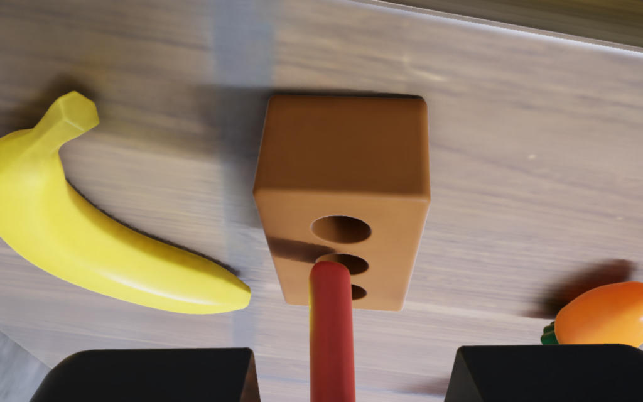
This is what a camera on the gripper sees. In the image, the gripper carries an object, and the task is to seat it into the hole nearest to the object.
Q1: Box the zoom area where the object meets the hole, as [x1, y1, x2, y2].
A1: [230, 162, 470, 402]
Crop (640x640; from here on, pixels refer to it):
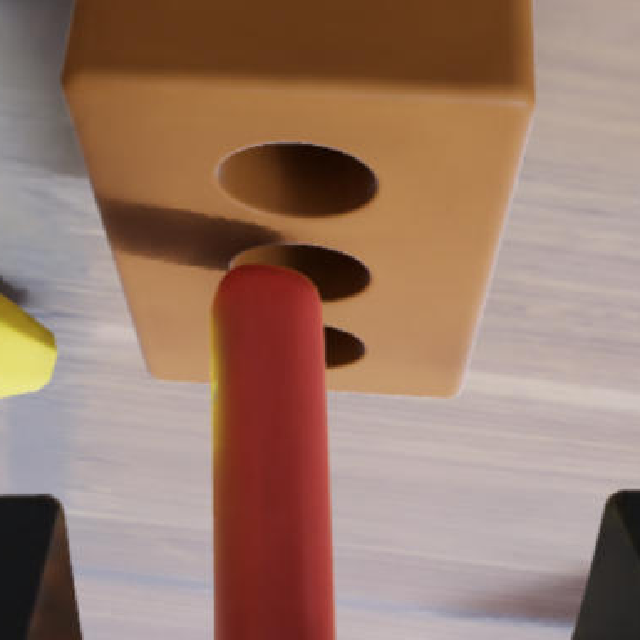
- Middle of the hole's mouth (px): [299, 274]
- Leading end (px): [265, 278]
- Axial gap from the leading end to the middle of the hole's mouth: 4.2 mm
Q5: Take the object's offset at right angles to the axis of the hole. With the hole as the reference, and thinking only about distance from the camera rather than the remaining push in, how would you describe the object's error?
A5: Closer to the camera than the target
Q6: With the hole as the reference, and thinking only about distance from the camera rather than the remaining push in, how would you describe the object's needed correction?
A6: Further from the camera
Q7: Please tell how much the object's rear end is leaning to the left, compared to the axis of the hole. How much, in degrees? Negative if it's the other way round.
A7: -1
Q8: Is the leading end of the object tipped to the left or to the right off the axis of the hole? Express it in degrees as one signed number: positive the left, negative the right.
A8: 1
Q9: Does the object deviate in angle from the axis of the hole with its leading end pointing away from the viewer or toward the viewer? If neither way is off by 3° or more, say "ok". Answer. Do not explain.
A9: Away
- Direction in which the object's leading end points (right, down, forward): [0.06, -0.75, 0.66]
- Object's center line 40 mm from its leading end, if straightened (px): [241, 581]
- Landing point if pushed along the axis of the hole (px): [267, 251]
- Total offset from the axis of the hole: 8.4 mm
